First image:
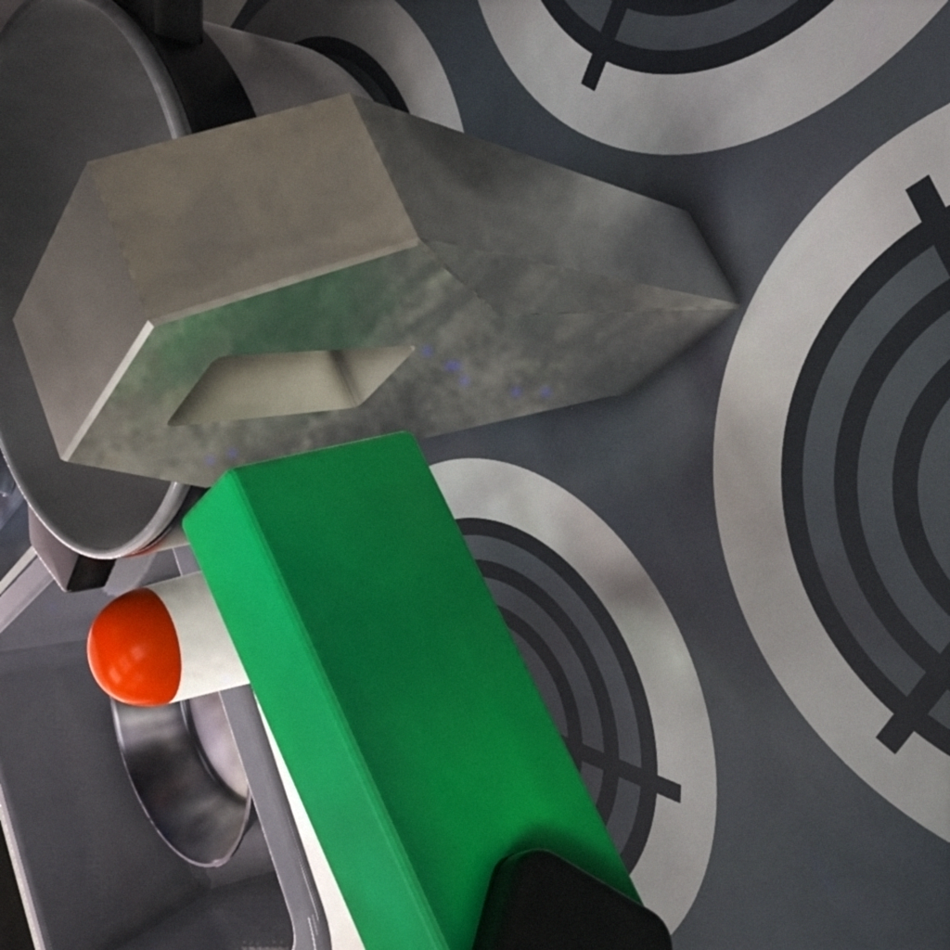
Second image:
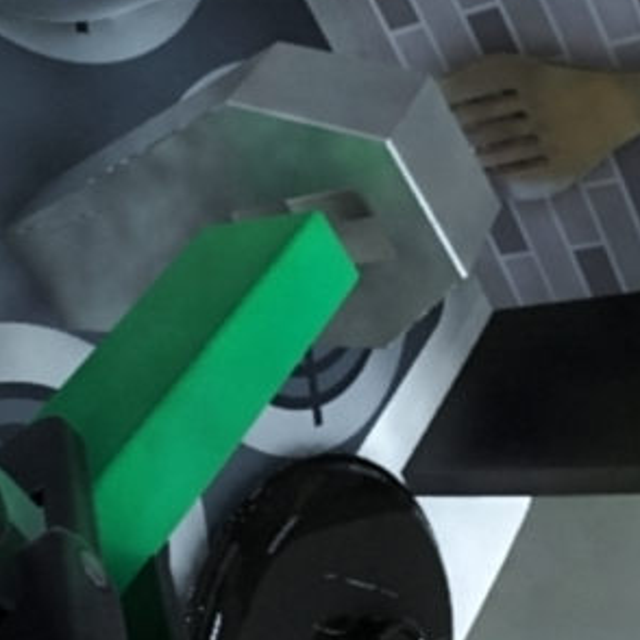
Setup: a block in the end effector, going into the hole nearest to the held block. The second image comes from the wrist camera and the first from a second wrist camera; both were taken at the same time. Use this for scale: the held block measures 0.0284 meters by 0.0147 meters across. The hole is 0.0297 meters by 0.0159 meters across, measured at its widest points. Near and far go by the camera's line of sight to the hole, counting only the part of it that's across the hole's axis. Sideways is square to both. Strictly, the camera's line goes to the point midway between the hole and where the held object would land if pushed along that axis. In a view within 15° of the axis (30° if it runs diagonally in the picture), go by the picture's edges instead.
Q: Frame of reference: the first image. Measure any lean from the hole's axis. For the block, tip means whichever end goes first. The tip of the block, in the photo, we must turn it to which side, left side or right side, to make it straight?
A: right

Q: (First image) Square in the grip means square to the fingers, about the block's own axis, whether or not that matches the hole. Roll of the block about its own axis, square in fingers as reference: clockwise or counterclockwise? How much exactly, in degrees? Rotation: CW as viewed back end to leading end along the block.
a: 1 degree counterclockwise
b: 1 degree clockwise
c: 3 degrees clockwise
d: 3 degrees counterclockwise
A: c

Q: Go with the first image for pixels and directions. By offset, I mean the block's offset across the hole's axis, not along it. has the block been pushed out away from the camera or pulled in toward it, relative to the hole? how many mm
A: pushed out away from the camera, 2.7 mm

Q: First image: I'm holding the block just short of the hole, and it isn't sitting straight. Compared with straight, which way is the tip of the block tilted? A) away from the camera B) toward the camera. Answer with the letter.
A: B

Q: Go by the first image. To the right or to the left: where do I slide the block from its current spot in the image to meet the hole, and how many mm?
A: To the right, 3.8 mm

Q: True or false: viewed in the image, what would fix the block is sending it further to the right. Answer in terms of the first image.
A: True
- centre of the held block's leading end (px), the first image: [298, 470]
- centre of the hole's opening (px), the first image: [296, 384]
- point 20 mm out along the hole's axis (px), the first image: [355, 527]
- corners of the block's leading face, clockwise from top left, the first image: [225, 464], [413, 425], [356, 475], [174, 519]
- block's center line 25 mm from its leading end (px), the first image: [383, 653]
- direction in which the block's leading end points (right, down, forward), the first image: [-0.44, -0.88, 0.19]
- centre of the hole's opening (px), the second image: [310, 234]
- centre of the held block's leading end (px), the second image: [279, 249]
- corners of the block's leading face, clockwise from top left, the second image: [201, 224], [321, 205], [364, 276], [243, 287]
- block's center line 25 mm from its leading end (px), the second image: [199, 349]
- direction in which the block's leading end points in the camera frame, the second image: [0.53, -0.60, 0.60]
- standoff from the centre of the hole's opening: 9.7 mm
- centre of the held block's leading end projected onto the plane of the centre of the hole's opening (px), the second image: [304, 213]
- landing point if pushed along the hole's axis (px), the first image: [271, 403]
